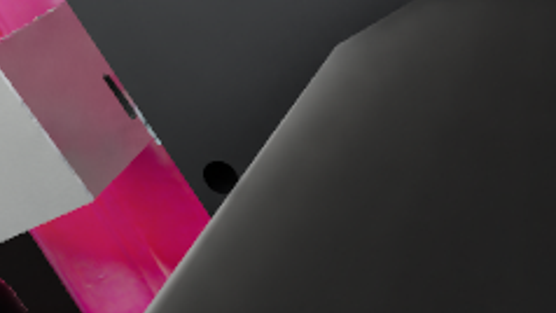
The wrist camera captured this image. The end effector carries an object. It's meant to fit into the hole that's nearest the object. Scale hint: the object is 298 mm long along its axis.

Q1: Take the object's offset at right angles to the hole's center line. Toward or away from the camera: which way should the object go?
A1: Away from the camera
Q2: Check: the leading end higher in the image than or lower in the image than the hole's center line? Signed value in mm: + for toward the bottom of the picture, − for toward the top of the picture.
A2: 11
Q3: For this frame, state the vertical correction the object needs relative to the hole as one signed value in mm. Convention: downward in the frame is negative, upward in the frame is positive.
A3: +11 mm
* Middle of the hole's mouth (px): (119,96)
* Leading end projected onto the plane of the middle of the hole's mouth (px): (128,131)
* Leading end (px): (143,123)
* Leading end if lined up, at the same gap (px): (134,88)
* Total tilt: 4 deg
